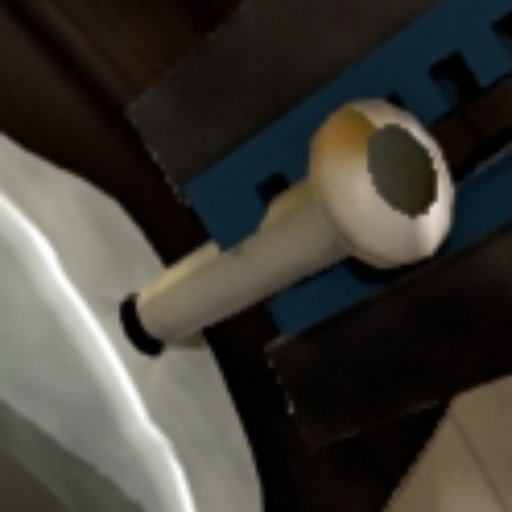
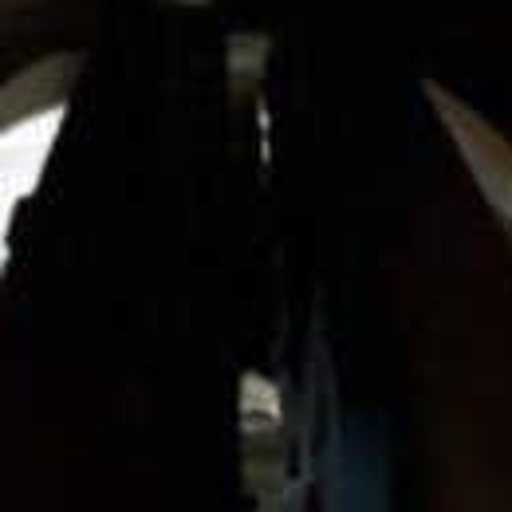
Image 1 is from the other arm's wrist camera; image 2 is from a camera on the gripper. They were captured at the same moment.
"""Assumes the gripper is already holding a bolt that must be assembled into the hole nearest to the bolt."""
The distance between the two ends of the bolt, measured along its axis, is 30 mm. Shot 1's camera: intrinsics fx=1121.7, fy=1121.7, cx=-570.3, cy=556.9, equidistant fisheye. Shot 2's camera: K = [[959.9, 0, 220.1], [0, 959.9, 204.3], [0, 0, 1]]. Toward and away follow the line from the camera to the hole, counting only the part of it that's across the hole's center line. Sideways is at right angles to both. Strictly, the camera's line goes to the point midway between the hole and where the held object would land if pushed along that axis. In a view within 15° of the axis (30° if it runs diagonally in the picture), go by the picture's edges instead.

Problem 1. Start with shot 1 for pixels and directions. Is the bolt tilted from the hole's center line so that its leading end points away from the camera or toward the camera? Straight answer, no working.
away

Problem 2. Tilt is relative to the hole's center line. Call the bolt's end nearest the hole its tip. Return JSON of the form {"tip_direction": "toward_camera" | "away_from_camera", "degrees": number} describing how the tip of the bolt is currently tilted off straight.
{"tip_direction": "away_from_camera", "degrees": 18}

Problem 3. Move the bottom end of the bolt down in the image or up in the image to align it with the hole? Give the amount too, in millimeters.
down, 0.1 mm

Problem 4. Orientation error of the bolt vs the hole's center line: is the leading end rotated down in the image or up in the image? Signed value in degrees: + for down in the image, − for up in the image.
-2

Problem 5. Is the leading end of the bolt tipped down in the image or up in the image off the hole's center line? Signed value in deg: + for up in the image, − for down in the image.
+2
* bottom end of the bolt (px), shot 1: (161, 312)
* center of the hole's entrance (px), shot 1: (146, 324)
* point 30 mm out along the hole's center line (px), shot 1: (448, 99)
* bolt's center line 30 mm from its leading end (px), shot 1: (400, 171)
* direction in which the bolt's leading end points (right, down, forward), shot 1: [0.25, 0.00, 0.97]
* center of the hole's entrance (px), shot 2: (240, 89)
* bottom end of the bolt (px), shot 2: (238, 101)
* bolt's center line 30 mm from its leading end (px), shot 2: (249, 416)
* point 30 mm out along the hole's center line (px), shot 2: (226, 329)
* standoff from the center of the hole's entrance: 1.9 mm
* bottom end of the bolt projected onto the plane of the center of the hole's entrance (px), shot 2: (239, 89)
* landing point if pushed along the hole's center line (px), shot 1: (145, 323)
